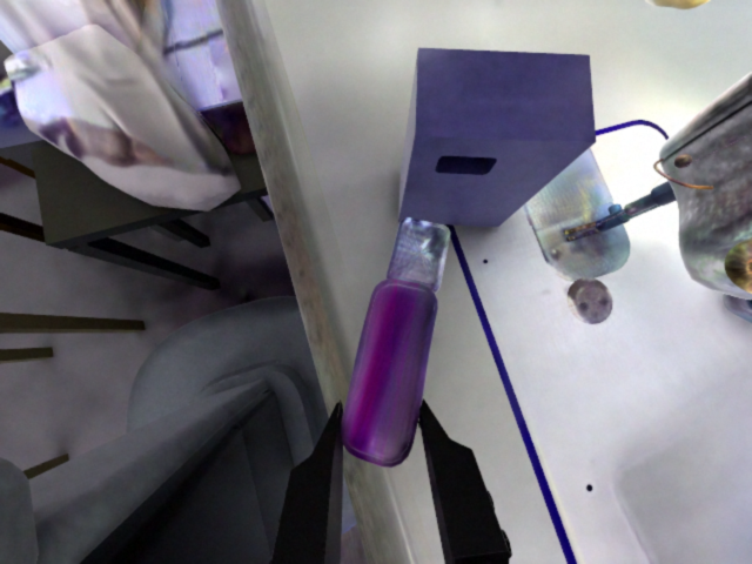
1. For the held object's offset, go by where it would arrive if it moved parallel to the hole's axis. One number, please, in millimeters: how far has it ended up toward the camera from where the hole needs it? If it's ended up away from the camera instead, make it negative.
-4.4 mm

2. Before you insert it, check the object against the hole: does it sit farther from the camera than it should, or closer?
Farther

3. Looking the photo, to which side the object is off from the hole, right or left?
Left

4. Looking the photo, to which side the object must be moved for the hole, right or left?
Right

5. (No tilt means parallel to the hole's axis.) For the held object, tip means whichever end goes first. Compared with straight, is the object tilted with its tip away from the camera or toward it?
It's tilted with its tip away from the camera.

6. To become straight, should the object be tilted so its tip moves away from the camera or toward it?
It should be tilted so its tip moves toward the camera.

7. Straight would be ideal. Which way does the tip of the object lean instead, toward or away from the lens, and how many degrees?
Away from the lens, 8°

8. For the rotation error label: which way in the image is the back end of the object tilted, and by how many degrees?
Left, 9°

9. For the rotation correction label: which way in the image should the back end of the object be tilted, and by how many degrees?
Right, 9°

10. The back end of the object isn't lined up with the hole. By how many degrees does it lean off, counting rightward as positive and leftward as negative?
-9°
